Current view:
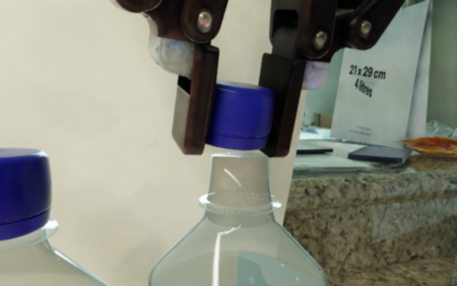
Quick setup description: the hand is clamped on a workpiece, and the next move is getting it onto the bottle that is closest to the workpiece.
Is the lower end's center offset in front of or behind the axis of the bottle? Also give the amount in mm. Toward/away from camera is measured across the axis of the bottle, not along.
Can't tell exactly from this view: probably between 7.0 mm in front and 6.0 mm behind. I'd look again from closer, or from another side.
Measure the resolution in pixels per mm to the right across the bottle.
2.5
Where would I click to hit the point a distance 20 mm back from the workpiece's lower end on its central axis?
(236, 88)
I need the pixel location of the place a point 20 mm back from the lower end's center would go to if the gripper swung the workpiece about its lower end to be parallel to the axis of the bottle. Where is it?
(230, 88)
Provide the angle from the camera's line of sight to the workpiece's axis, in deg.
77 deg
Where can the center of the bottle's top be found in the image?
(240, 155)
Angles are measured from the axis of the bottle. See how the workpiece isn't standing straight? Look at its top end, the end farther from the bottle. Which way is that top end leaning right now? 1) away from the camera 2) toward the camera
2
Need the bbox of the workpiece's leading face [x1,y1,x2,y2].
[192, 131, 265, 151]
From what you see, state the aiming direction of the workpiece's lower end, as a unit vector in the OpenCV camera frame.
[-0.14, 0.96, 0.24]
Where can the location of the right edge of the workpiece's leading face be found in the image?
(265, 145)
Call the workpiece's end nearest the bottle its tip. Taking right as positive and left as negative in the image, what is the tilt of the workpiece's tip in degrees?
-7°
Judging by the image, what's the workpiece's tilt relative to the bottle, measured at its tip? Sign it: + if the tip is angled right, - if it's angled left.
-7°
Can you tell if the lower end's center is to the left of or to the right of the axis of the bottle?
left
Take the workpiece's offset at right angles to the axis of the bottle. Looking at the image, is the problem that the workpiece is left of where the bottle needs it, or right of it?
It's left of it.
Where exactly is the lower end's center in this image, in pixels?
(229, 140)
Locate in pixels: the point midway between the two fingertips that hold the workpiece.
(229, 149)
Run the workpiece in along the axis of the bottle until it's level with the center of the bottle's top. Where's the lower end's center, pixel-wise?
(228, 155)
